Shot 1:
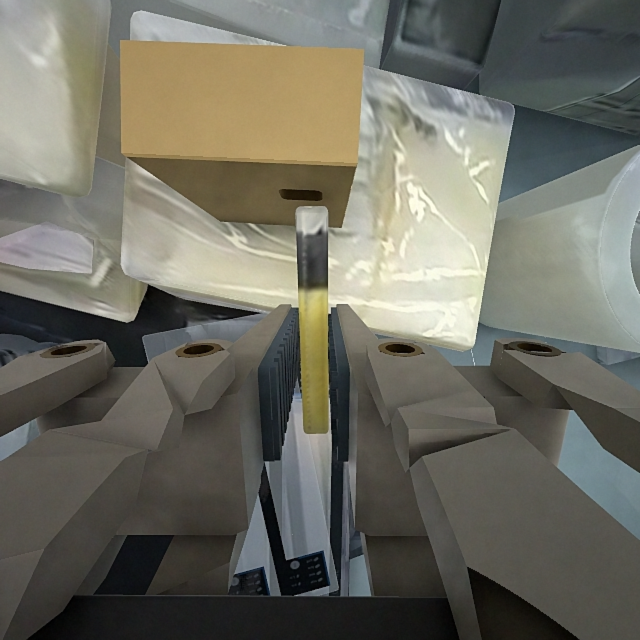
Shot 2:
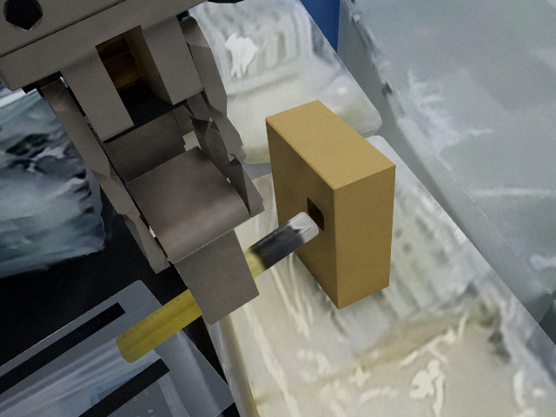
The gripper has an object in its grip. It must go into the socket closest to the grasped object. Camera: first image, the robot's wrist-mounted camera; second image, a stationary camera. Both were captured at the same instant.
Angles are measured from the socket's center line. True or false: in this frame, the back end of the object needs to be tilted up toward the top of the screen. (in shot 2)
True

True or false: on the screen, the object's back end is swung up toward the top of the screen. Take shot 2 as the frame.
False

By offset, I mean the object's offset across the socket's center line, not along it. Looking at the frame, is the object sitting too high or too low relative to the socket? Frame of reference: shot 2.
Too low

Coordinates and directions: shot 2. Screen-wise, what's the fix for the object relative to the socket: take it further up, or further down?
Take it further up on the screen.

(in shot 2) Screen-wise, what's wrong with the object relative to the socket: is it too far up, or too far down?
It's too far down on the screen.

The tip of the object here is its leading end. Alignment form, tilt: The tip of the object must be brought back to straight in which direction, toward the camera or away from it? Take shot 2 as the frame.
The tip must be brought back 7° away from the camera.

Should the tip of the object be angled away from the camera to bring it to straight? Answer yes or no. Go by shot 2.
yes

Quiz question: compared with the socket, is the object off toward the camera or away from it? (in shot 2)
Toward it
